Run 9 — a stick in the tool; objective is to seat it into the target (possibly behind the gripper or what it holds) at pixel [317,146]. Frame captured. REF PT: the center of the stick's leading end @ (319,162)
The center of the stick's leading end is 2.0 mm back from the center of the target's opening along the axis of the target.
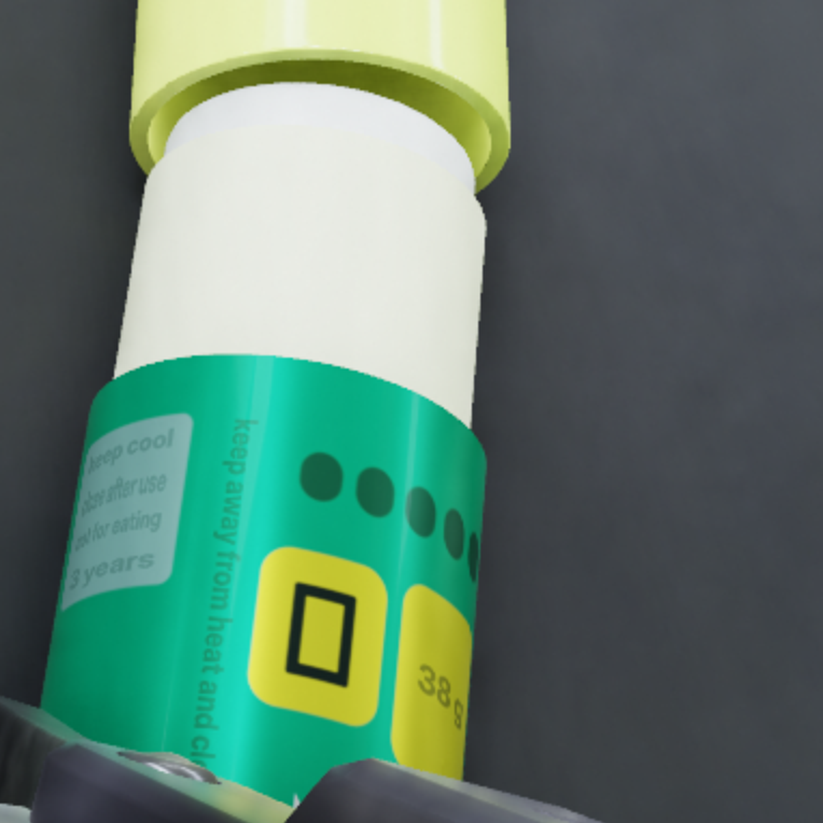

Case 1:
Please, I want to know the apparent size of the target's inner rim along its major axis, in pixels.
342
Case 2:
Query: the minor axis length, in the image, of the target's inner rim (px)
164
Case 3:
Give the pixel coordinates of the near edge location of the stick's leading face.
(320,79)
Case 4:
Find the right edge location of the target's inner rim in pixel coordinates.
(491,149)
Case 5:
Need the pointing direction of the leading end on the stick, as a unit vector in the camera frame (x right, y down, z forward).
[0.18, -0.83, 0.53]
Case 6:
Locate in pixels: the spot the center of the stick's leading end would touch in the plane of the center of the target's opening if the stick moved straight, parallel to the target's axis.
(319,140)
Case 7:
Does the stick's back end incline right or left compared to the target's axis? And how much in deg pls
5.3° left
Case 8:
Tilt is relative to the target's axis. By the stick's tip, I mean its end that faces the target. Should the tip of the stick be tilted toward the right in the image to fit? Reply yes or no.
no
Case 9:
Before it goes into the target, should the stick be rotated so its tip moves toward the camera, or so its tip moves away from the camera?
It should be rotated so its tip moves toward the camera.
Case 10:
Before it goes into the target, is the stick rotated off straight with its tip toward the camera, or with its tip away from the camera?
It's rotated with its tip away from the camera.
